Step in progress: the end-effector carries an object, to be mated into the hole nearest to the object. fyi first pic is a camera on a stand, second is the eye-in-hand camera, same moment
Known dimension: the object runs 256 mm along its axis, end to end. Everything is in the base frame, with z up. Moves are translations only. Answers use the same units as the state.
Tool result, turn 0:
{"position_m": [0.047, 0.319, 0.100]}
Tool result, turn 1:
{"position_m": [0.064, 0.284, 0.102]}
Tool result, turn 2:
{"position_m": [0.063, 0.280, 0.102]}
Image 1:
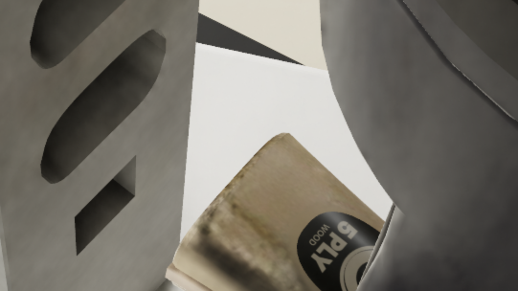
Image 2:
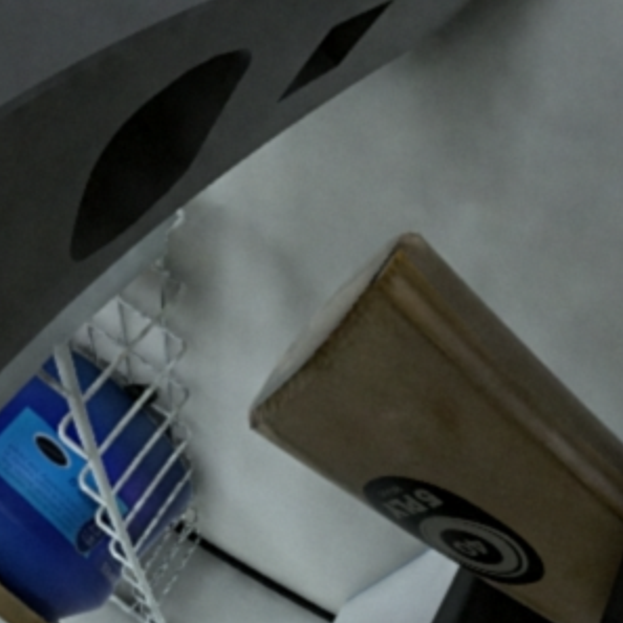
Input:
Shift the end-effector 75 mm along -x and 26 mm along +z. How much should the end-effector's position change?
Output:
[-0.075, 0.000, 0.026]
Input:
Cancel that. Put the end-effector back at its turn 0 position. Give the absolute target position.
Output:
[0.047, 0.319, 0.100]
